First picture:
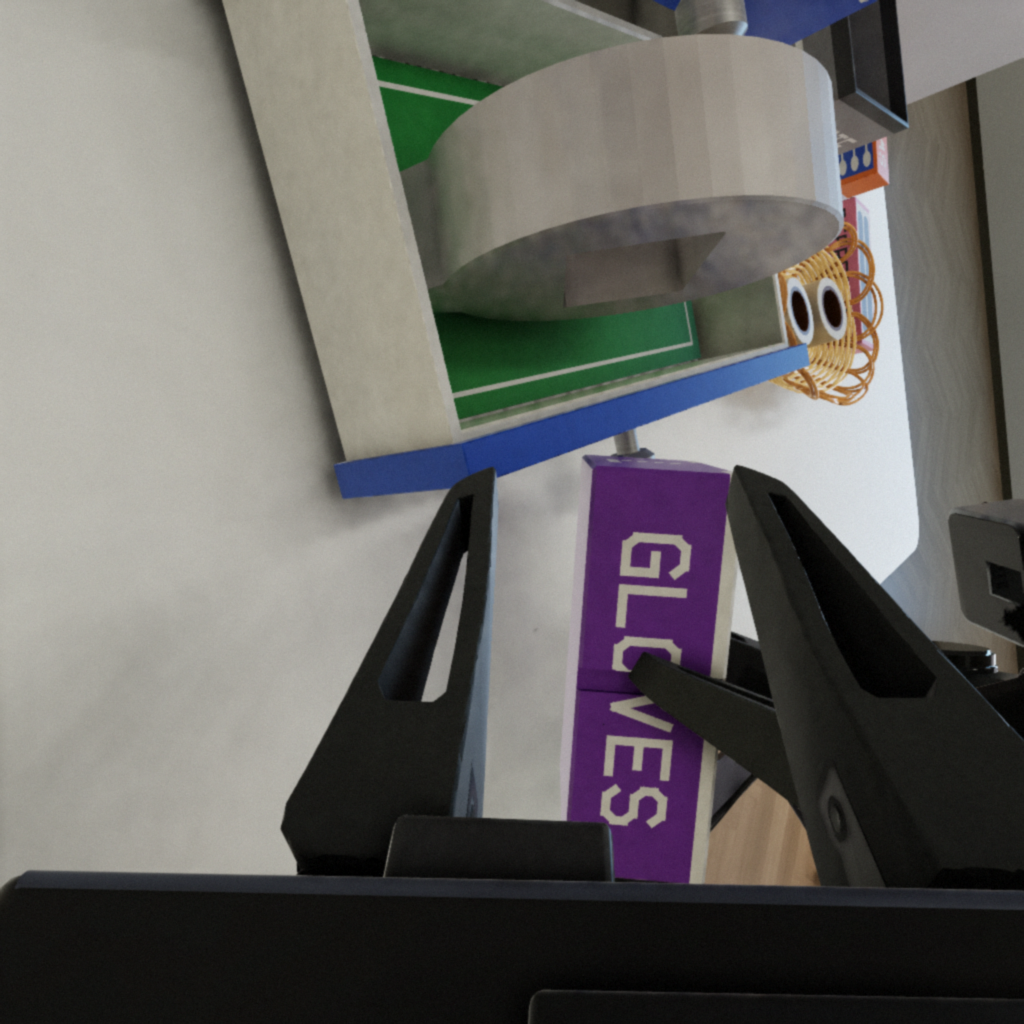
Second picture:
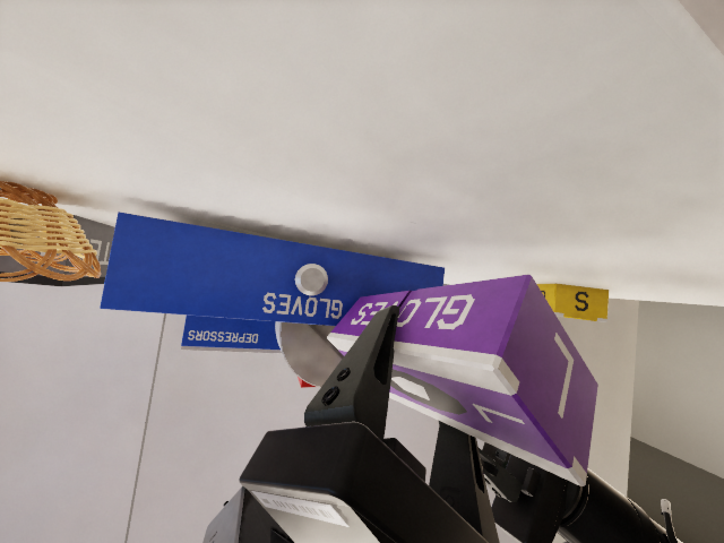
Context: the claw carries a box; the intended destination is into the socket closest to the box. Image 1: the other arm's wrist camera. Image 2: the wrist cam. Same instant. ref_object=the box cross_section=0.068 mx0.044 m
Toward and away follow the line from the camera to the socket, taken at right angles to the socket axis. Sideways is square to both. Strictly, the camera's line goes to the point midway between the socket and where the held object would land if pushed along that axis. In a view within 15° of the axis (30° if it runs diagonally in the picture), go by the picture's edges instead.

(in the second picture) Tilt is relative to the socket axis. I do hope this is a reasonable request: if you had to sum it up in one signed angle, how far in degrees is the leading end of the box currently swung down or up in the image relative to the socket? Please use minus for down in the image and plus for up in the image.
-11°
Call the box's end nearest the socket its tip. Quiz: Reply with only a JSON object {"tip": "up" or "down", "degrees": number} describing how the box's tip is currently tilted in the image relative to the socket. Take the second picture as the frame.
{"tip": "down", "degrees": 11}
